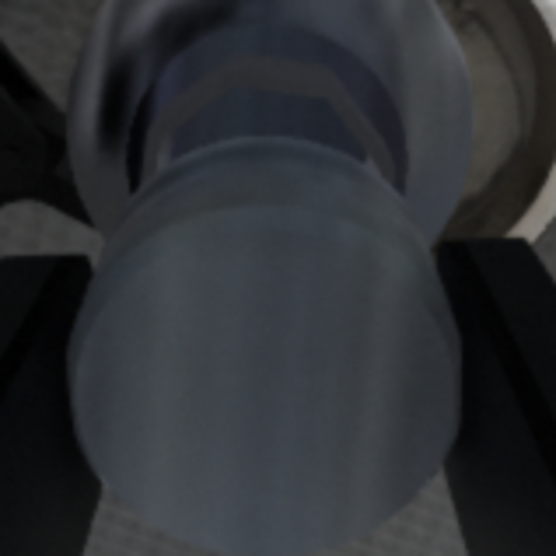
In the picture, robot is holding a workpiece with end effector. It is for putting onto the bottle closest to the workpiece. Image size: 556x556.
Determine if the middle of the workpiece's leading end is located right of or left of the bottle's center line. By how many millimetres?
1.0 mm right
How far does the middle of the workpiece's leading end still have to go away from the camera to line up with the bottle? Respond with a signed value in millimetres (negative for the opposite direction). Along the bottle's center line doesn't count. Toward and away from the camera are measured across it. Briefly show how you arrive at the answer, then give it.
Leading end at [266, 294], bottle at [263, 199]
Gap along the axis ≈ 4.8 mm
Pushed straight on, it lands at [267, 275]
Its miss has a component of 75.6 px away from the camera
Scale that way ≈ 9.84 px/mm
Offset = 75.6 / 9.84 = 7.7 mm
Answer: -7.7
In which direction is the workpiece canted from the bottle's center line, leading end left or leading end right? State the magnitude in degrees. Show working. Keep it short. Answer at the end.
Leading end at [266, 294]
10 mm back along its center line: [265, 354]
If it were straight, that would be at [263, 340]
The difference has a component of 3.4 px right
At about 12.09 px/mm, that's 3.4 / 12.09 = 0.3 mm
Its rear end leans asin(0.3 / 10) = 2° that way, so its leading end points left
Answer: 2 deg left
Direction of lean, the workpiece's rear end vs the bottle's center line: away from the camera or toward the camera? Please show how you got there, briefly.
Leading end at [266, 294]
10 mm back along its center line: [265, 354]
If it were straight, that would be at [263, 340]
The difference has a component of 14.5 px away from the camera
At about 11.37 px/mm, that's 14.5 / 11.37 = 1.3 mm
Its rear end leans asin(1.3 / 10) = 7° that way, so its leading end points toward the camera
Answer: Away
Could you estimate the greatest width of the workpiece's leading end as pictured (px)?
335
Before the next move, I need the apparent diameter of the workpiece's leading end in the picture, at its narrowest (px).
299
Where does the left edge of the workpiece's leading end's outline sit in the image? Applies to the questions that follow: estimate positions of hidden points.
[98, 282]
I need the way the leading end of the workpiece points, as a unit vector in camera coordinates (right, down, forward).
[0.01, -0.29, 0.96]
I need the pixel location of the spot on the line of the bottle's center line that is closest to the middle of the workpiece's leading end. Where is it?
[261, 214]
